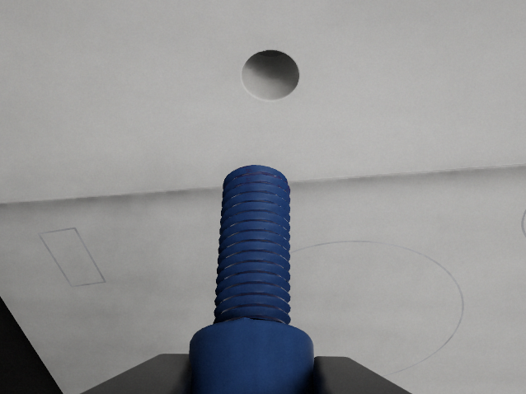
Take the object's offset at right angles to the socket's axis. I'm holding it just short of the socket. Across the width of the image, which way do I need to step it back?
To the right.
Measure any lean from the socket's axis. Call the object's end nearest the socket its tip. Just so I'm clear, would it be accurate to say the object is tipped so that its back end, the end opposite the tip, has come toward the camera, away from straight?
No
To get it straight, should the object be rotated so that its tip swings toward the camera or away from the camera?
Away from the camera
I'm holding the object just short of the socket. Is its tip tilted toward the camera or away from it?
Toward the camera.
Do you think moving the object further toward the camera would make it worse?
Yes
